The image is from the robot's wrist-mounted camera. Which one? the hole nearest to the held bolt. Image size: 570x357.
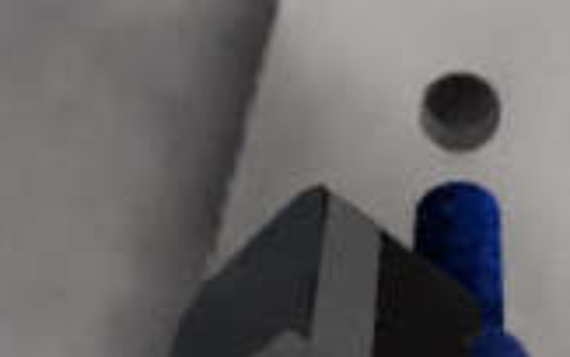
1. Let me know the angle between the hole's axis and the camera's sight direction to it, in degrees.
10°
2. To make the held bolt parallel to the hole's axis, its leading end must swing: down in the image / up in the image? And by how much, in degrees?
Down, 23°
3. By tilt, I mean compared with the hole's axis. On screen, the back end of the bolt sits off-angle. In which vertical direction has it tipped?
Down
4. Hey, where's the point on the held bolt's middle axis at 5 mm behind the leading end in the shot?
[457, 248]
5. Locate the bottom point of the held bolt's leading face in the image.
[457, 247]
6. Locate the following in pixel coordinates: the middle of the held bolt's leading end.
[457, 213]
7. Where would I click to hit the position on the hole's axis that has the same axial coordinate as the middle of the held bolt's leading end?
[458, 150]
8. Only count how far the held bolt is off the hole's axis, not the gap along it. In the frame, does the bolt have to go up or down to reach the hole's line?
It has to go up in the frame.
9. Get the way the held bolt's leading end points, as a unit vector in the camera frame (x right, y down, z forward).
[0.03, -0.52, 0.85]
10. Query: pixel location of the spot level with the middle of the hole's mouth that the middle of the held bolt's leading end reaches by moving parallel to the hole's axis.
[459, 165]
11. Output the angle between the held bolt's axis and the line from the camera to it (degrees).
38°
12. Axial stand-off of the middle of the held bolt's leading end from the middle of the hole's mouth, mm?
Unclear when looking along the axis: roughly 18 to 31 mm. A look from the side would settle it.
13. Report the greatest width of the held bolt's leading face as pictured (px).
86 px
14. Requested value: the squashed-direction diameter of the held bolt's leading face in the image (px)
67 px
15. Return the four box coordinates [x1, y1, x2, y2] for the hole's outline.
[419, 72, 499, 151]
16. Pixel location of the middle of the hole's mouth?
[459, 112]
